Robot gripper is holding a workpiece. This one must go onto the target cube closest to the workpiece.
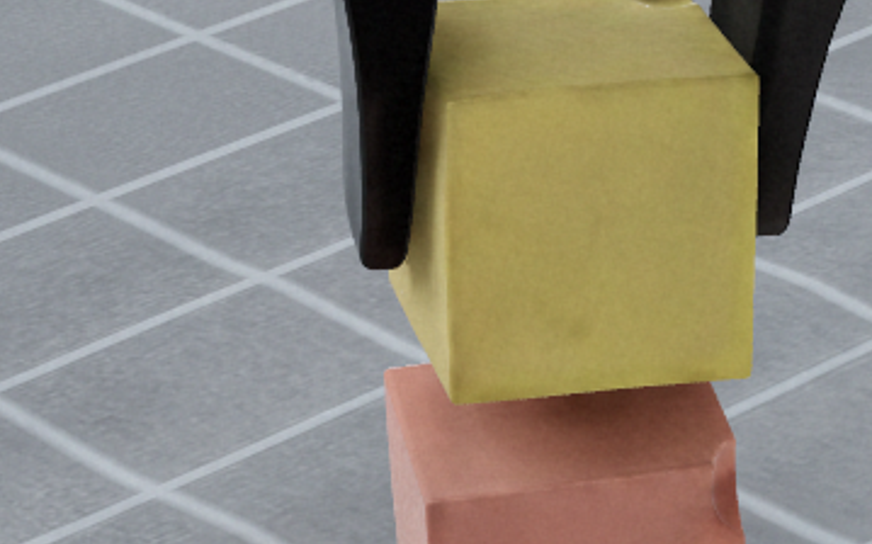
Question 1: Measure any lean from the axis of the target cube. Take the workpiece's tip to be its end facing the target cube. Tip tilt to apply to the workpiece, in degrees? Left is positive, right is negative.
-4.6°

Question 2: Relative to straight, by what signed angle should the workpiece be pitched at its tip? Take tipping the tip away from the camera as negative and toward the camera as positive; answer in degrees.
-2.3°

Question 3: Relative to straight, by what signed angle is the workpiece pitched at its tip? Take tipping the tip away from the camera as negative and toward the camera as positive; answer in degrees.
+2.3°

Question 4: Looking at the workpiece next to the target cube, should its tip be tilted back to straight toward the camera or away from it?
Its tip should be tilted back away from the camera.

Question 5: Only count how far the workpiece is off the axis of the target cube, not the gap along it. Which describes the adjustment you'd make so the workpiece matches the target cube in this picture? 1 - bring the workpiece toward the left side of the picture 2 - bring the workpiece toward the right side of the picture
1

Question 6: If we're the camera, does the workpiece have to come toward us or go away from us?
toward us

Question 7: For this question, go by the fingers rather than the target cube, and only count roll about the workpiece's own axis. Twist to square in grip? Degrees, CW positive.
+6.0°

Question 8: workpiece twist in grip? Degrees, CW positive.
-6.0°

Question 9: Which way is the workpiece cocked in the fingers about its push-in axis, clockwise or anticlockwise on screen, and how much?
anticlockwise, 6.0°

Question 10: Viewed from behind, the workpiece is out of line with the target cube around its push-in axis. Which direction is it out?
Counterclockwise

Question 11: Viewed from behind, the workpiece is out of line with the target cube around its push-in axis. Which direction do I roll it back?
Clockwise

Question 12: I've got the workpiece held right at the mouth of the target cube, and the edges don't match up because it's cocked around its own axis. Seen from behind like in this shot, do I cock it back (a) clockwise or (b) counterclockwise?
a
